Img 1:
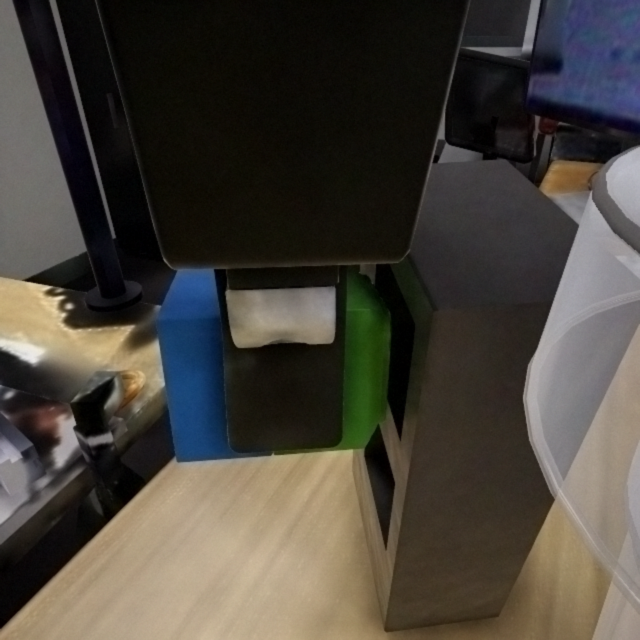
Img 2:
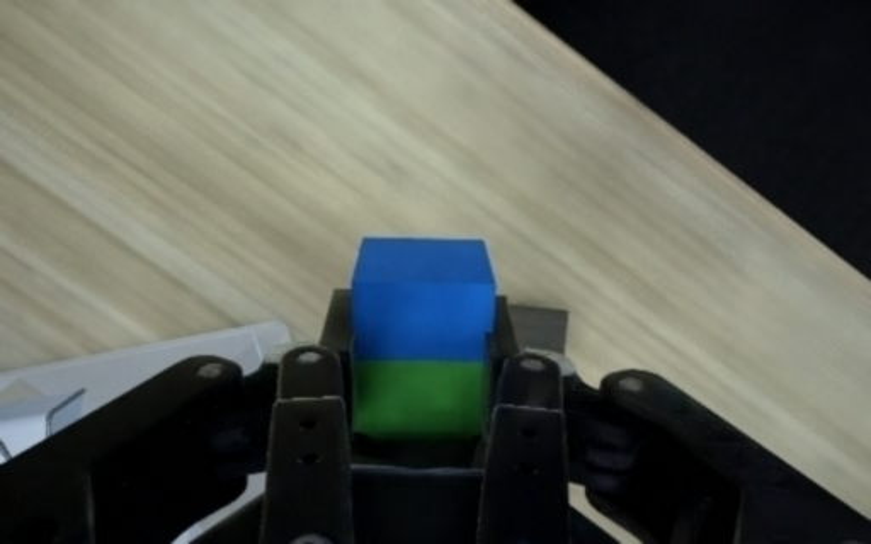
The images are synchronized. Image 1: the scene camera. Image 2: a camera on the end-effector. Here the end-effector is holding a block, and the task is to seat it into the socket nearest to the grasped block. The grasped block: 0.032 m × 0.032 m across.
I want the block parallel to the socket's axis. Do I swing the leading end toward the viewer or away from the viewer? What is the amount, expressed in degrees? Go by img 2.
2° toward
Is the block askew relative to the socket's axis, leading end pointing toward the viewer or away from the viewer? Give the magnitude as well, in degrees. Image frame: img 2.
2° away
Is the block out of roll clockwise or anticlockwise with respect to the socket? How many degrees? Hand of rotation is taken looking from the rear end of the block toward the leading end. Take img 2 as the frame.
14° anticlockwise
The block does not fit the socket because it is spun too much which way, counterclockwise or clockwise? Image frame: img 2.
counterclockwise
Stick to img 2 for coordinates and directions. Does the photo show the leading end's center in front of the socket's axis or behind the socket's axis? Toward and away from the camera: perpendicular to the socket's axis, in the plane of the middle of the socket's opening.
behind
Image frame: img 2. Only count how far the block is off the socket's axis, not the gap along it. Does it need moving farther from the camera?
No.
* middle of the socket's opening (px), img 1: (388, 337)
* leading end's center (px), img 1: (375, 345)
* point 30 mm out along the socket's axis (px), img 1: (254, 349)
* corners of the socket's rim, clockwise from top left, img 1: (377, 237), (415, 325), (400, 442), (371, 345)
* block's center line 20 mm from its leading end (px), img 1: (286, 350)
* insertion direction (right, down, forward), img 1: [0.99, -0.08, 0.08]
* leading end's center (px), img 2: (419, 413)
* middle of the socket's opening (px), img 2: (418, 427)
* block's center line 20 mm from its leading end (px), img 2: (421, 345)
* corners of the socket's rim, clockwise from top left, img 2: (376, 390), (489, 405), (468, 472), (337, 452)
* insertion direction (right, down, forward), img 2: [-0.03, 0.95, 0.31]
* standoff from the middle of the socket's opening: 3.0 mm
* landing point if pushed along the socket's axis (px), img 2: (419, 423)
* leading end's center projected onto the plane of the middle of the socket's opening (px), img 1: (388, 344)
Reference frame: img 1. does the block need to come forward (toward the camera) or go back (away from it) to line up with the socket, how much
forward, 1.2 mm
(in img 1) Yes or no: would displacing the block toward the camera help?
Yes
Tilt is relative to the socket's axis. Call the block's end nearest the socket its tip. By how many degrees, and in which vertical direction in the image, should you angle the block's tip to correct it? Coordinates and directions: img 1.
2° up
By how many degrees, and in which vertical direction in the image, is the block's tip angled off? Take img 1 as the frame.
2° down
